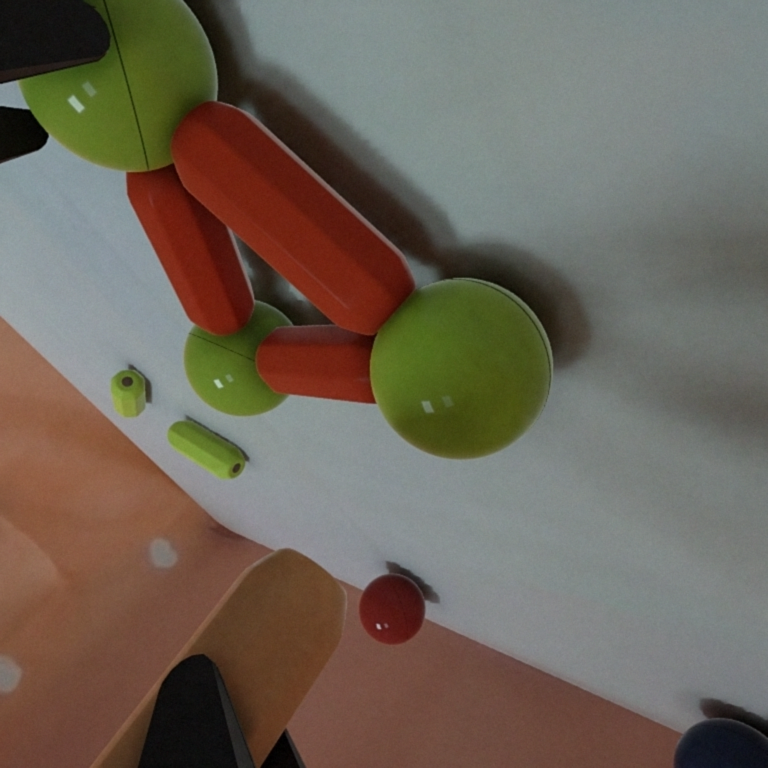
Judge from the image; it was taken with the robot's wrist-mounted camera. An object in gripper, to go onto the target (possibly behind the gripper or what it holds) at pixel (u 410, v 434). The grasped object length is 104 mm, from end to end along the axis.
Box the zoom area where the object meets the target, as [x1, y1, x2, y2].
[220, 280, 550, 610]
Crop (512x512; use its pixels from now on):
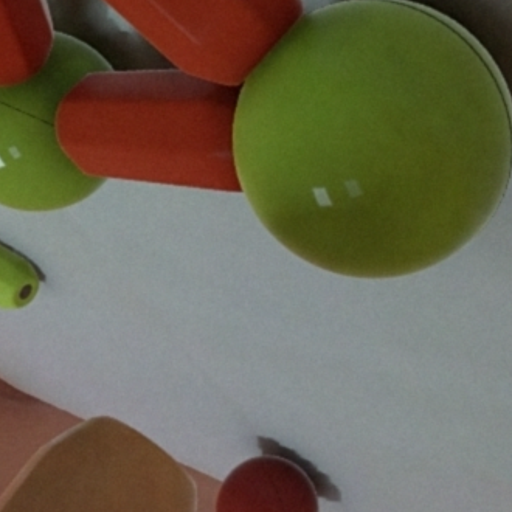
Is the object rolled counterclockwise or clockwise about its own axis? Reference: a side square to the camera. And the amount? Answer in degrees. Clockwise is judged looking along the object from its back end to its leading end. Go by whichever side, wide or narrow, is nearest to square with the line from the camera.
13° clockwise
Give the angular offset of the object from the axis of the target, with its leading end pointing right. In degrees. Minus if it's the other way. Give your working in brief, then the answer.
Leading end at (284, 260)
30 mm back along its center line: (127, 481)
If it were straight, that would be at (121, 477)
The difference has a component of 6.8 px right
At about 9.92 px/mm, that's 6.8 / 9.92 = 0.7 mm
Its back end leans asin(0.7 / 30) = 1° that way, so its leading end points left
=> -1
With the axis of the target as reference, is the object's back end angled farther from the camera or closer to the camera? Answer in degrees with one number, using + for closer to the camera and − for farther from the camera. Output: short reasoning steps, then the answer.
Leading end at (284, 260)
30 mm back along its center line: (127, 481)
If it were straight, that would be at (121, 477)
The difference has a component of 1.0 px closer to the camera
At about 1.36 px/mm, that's 1.0 / 1.36 = 0.7 mm
Its back end leans asin(0.7 / 30) = 1° that way, so its leading end points farther from the camera
=> 1
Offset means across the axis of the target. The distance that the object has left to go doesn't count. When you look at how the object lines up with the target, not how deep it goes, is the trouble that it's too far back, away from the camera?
Yes
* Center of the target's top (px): (296, 239)
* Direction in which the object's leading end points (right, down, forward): [0.54, -0.69, 0.48]
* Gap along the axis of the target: 2.3 mm
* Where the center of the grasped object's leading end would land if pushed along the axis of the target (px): (294, 245)
